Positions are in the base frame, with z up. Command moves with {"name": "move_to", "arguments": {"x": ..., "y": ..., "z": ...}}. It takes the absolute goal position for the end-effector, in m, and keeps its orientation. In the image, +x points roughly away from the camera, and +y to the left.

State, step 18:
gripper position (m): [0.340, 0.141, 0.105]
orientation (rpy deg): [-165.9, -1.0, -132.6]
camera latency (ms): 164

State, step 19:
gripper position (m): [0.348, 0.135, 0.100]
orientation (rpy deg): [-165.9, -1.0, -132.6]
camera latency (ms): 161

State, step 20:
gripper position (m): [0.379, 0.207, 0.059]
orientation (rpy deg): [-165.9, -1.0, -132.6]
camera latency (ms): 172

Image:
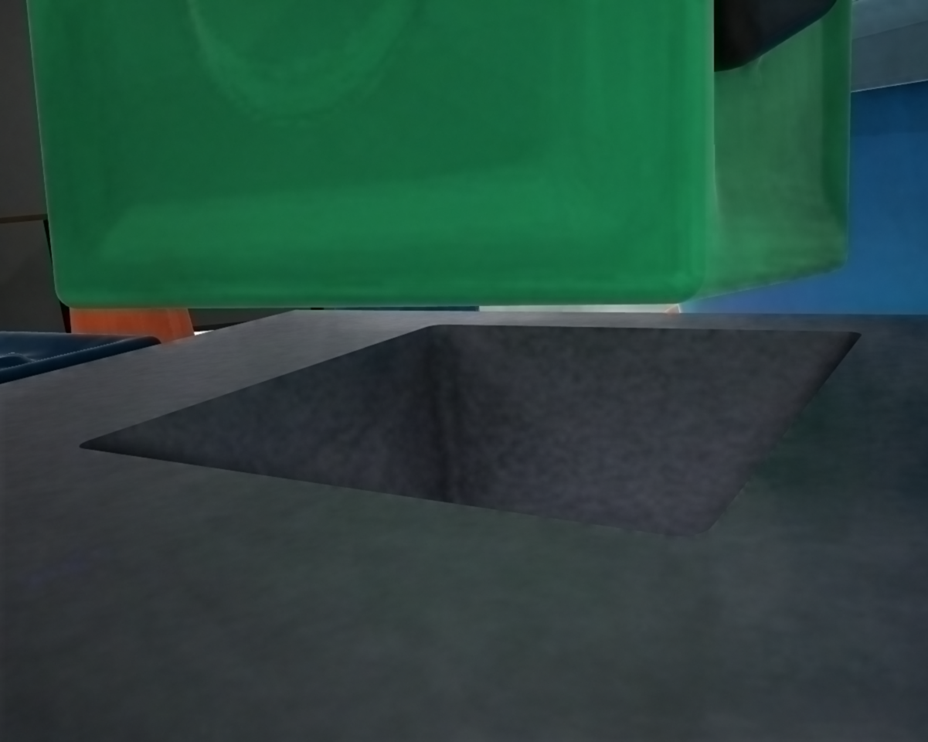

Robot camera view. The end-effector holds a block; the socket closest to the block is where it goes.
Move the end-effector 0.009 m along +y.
{"name": "move_to", "arguments": {"x": 0.379, "y": 0.216, "z": 0.059}}
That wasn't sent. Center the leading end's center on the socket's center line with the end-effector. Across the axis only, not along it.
{"name": "move_to", "arguments": {"x": 0.378, "y": 0.207, "z": 0.059}}
